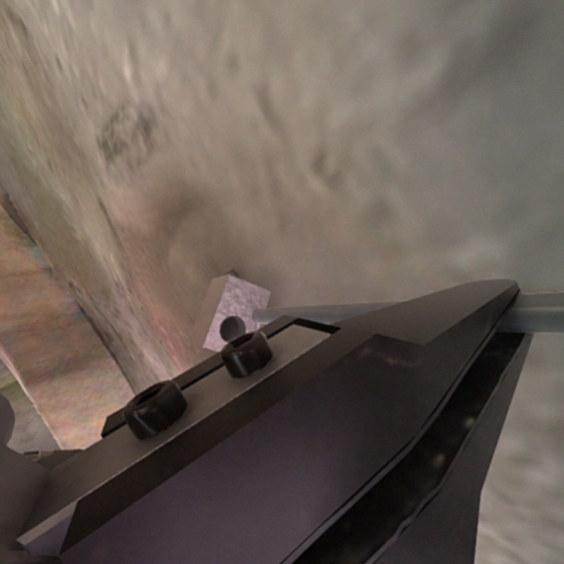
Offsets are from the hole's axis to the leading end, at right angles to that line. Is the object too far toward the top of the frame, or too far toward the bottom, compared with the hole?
Too far toward the top
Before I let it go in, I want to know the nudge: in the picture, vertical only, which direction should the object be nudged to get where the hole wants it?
Down
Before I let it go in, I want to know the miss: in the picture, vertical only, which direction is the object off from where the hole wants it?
Up
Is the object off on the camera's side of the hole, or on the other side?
the other side
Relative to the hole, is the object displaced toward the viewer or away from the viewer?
Away from the viewer
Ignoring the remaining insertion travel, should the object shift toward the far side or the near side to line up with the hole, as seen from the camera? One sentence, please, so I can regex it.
It should shift toward the near side.
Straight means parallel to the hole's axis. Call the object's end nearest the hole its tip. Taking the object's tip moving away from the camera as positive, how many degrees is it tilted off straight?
-6°
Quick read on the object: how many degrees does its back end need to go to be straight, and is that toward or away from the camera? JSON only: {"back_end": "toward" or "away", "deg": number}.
{"back_end": "toward", "deg": 6}
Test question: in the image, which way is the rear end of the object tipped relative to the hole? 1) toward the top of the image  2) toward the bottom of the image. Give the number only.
1
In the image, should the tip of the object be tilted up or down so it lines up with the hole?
up
